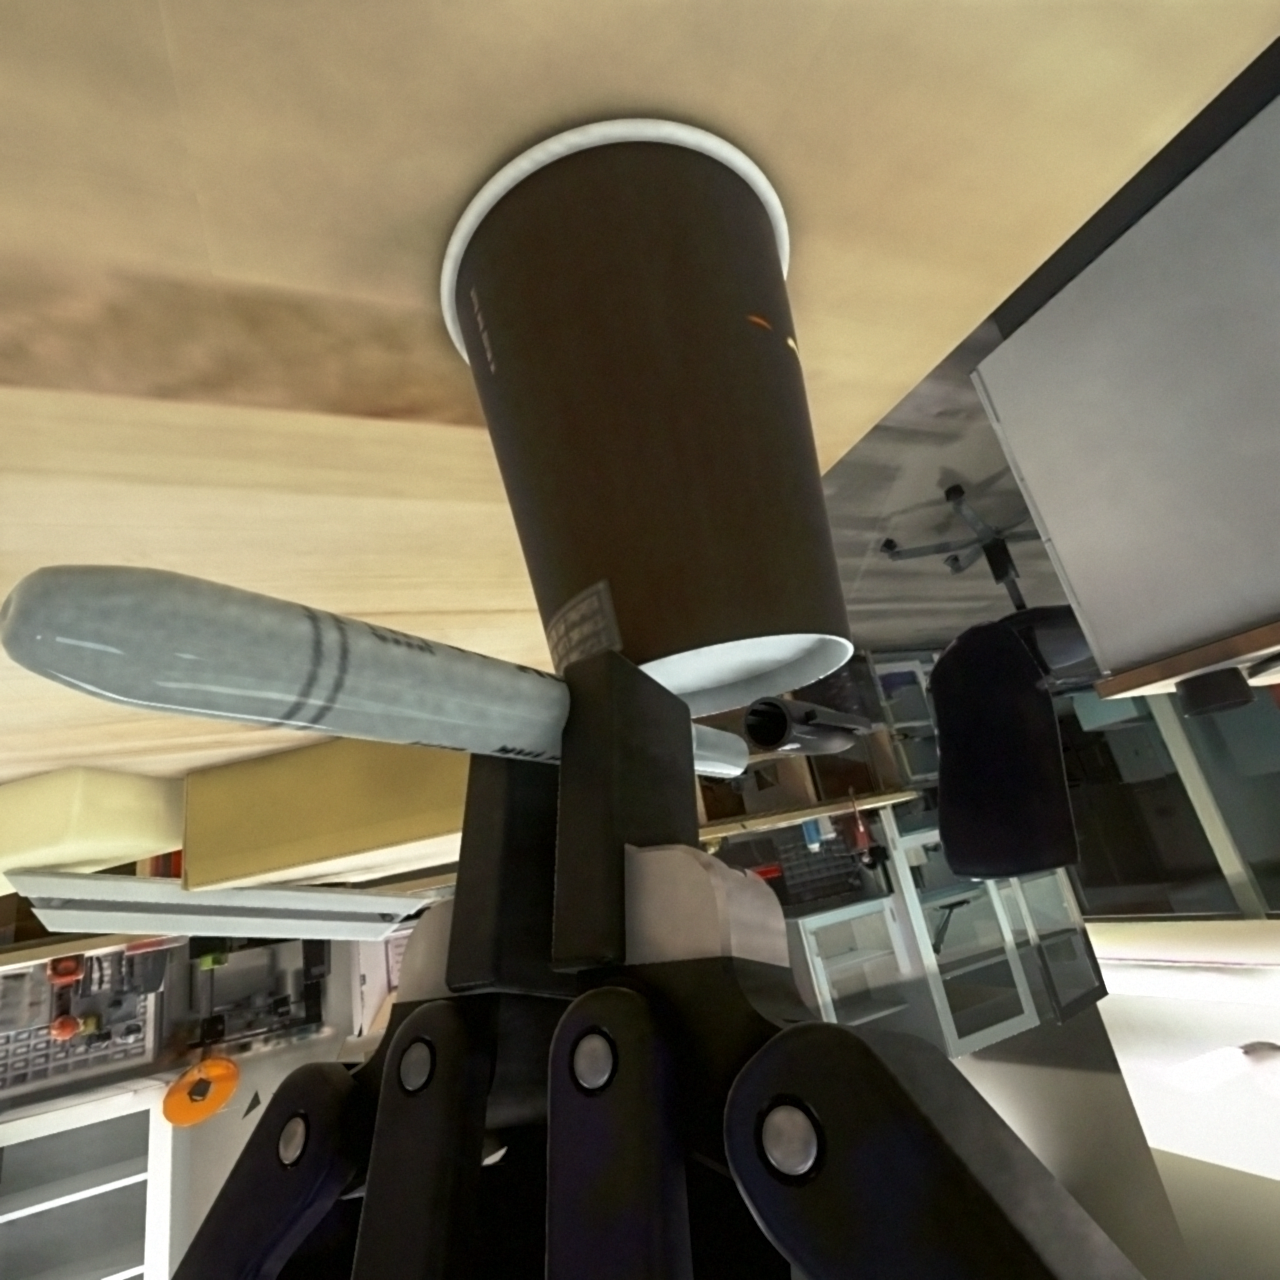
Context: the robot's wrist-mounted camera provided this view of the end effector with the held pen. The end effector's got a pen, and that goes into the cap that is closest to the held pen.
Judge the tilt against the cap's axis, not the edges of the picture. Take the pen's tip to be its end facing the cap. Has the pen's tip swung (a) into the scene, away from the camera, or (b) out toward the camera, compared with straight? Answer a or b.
a
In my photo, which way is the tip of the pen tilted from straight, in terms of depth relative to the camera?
Away from the camera
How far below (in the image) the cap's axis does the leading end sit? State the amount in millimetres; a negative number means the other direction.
7.4
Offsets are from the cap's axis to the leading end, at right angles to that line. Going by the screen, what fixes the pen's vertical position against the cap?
Bring it higher
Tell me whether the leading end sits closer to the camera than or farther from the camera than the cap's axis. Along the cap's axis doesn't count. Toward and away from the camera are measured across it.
closer
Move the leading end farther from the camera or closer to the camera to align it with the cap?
farther
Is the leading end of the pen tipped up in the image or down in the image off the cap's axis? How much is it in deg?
down, 4°
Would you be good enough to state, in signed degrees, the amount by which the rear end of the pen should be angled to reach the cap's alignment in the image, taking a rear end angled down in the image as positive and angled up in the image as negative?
+4°
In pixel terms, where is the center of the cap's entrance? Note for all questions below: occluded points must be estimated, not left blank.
(766, 723)
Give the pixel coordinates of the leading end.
(728, 755)
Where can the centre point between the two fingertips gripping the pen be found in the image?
(587, 707)
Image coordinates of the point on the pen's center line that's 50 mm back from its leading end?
(582, 726)
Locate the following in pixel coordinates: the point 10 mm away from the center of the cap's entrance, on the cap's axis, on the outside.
(745, 721)
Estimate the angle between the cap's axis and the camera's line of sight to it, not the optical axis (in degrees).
28°
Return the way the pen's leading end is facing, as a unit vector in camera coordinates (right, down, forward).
[0.52, 0.22, 0.82]
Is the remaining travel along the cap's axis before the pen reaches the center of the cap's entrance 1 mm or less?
no
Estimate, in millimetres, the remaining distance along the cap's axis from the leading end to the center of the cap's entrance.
20.7 mm
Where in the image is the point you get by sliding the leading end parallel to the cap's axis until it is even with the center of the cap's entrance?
(775, 757)
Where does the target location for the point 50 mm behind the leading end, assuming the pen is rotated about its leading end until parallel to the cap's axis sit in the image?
(552, 746)
